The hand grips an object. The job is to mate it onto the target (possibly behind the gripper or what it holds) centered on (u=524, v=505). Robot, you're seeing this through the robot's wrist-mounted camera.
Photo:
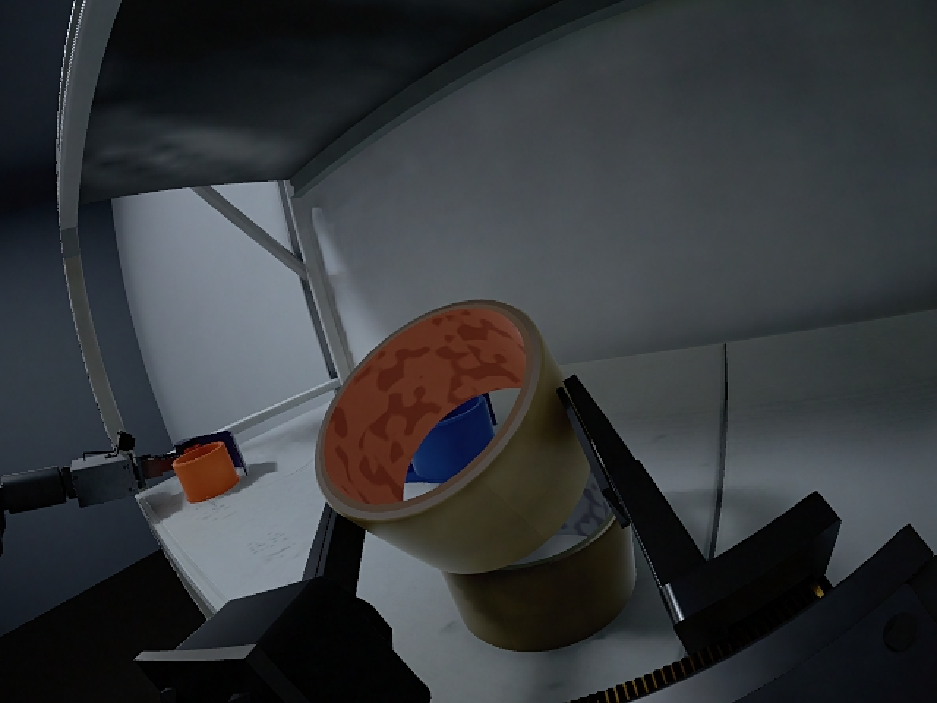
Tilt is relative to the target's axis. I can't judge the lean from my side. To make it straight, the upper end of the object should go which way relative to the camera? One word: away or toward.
away
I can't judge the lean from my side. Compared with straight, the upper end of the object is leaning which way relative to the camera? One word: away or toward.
toward
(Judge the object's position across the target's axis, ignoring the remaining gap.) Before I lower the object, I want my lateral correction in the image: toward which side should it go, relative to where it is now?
The right.
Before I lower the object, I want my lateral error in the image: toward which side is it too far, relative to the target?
The left.
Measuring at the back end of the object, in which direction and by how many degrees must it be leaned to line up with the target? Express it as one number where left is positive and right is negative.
-17°
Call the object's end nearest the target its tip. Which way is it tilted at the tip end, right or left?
right
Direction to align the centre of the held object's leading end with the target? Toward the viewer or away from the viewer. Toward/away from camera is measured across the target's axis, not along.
Away
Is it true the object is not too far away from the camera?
Yes
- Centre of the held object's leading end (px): [483, 466]
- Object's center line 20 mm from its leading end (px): [456, 439]
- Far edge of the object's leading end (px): [452, 400]
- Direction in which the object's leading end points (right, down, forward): [0.49, 0.66, 0.57]
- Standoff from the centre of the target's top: 25.0 mm
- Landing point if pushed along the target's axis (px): [499, 517]
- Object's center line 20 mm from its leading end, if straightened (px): [469, 419]
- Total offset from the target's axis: 12.0 mm
